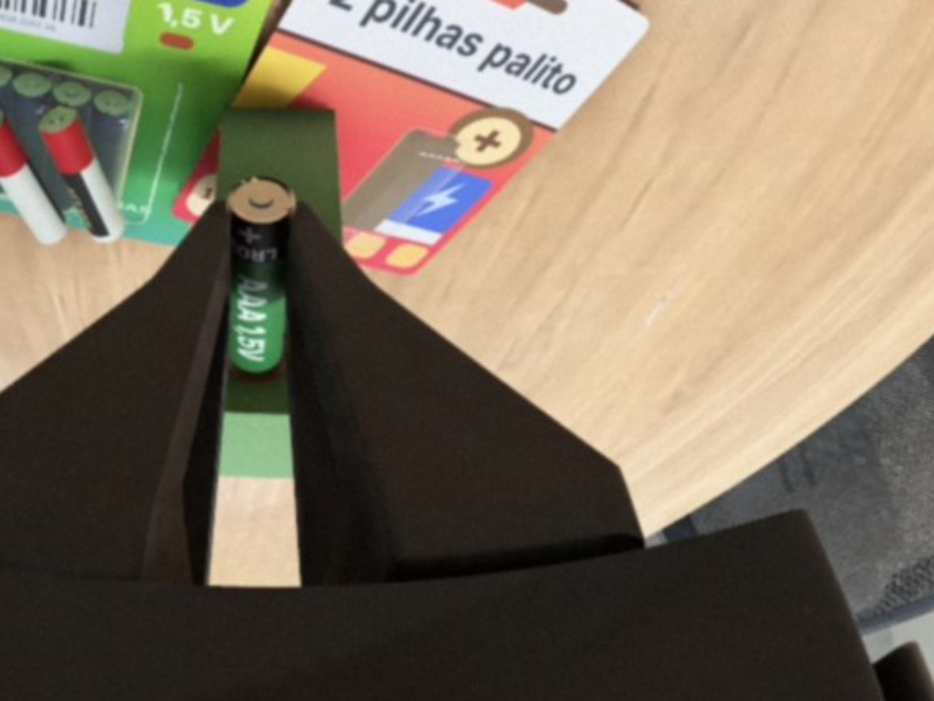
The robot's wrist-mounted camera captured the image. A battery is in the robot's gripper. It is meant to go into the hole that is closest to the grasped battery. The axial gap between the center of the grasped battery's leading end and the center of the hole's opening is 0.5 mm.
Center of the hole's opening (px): [257, 353]
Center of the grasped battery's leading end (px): [255, 350]
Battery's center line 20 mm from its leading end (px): [257, 291]
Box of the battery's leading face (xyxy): [228, 328, 281, 373]
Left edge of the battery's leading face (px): [228, 349]
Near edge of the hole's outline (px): [255, 381]
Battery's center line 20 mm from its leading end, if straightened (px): [258, 297]
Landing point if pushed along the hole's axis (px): [255, 351]
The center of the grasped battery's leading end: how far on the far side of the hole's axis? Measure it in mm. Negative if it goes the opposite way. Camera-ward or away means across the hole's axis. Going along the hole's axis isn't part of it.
0.3
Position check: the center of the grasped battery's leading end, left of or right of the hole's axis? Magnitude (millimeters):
0.4 mm left
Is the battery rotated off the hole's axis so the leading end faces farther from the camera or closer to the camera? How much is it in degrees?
4° closer
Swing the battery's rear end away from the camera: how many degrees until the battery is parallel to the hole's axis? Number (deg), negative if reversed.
-4
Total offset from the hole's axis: 0.5 mm
